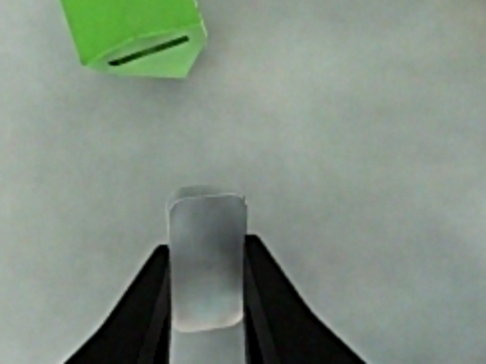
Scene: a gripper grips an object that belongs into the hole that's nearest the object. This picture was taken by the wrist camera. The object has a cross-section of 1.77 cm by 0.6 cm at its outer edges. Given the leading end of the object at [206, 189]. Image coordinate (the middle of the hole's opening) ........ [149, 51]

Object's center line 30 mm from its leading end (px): [206, 301]
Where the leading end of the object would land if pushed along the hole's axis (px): [159, 48]
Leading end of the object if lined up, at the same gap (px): [196, 192]

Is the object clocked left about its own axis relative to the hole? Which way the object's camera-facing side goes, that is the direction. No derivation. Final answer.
No
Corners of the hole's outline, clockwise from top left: [106, 63], [186, 35], [190, 40], [114, 66]

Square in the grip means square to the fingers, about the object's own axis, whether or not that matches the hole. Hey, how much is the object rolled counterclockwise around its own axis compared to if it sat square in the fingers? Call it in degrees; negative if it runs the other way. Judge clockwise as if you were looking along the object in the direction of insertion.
-10

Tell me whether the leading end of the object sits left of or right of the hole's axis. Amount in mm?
Right, 2.2 mm

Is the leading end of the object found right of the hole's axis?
Yes
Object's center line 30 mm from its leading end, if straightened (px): [250, 321]
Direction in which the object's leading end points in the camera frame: [0.01, -0.95, -0.32]

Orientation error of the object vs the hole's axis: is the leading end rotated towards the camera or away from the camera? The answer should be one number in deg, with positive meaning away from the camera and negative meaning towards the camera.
-24

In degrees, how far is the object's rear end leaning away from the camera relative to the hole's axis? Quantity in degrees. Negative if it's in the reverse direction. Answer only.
24
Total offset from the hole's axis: 2.3 mm
